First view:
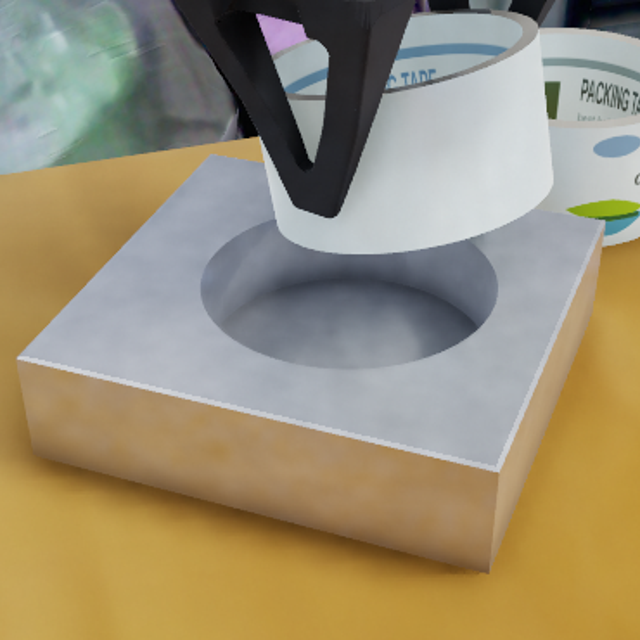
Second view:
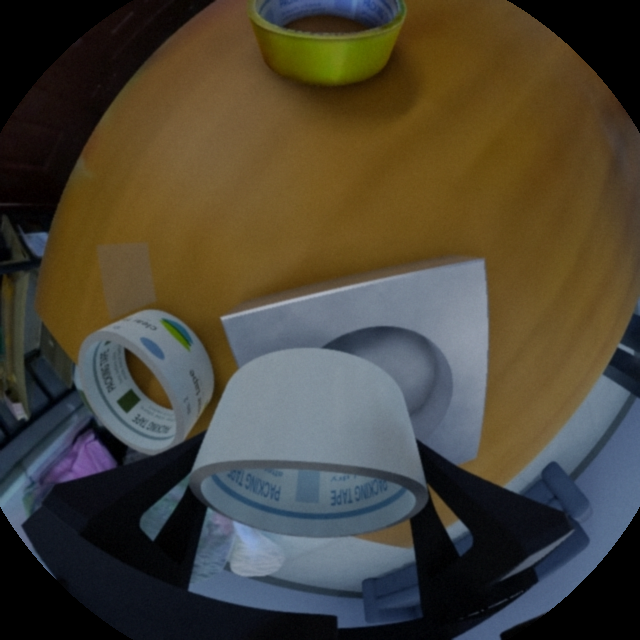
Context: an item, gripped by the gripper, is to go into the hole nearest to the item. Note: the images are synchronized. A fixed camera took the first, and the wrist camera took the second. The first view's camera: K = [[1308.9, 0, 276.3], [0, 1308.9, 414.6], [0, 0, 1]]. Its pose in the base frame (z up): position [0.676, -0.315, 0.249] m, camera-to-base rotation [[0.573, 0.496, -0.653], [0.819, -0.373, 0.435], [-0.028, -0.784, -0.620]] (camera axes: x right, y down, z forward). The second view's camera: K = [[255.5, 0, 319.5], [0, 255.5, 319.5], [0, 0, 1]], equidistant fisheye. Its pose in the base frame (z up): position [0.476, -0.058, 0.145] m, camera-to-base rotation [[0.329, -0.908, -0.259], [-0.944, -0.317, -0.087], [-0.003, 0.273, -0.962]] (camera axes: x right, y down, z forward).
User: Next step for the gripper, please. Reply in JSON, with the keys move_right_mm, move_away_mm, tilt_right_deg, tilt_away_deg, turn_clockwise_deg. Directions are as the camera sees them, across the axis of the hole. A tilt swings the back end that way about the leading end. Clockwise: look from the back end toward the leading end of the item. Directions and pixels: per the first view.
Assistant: {"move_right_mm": -18.8, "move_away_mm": -26.2, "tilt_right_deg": 10, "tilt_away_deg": -8, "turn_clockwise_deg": 0}
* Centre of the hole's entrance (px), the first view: x=348, y=281
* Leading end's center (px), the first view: x=412, y=196
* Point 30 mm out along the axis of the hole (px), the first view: x=349, y=192
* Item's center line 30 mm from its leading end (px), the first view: x=398, y=101
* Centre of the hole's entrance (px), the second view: x=375, y=407
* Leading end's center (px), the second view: x=313, y=422
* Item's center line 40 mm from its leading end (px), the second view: x=307, y=502
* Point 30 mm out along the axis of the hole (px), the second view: x=388, y=446
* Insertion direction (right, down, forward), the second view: [0.00, -0.27, 0.96]
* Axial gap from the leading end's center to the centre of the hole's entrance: 0.0146 m
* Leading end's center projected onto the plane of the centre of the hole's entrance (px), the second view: x=313, y=404
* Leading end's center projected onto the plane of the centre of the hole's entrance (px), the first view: x=411, y=237
